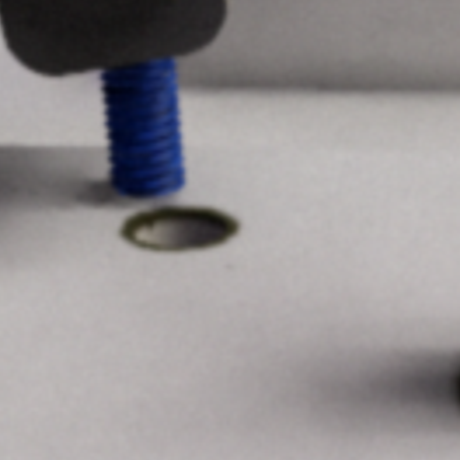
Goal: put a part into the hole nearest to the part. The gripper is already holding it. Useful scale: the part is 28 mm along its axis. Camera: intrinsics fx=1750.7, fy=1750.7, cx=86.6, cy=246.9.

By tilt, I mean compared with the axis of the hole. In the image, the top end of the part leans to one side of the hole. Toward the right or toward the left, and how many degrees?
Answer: Toward the left, 4°
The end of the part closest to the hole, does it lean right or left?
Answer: It leans right.
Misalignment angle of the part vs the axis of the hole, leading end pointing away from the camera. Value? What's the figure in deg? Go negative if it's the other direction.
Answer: 0
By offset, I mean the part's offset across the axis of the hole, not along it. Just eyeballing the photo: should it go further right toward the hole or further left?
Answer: It should go further right.
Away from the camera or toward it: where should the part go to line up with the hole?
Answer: Toward it
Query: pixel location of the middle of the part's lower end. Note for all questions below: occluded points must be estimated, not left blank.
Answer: [148, 185]
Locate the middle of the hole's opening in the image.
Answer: [179, 227]
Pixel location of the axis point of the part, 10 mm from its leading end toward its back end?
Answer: [139, 97]
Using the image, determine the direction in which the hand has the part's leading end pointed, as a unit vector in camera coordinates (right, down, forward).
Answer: [0.11, 0.91, 0.41]
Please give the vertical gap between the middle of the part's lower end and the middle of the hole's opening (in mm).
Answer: 0.8
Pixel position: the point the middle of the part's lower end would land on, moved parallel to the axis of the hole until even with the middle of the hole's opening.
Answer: [148, 192]
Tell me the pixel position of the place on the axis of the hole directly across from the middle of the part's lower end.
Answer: [179, 221]
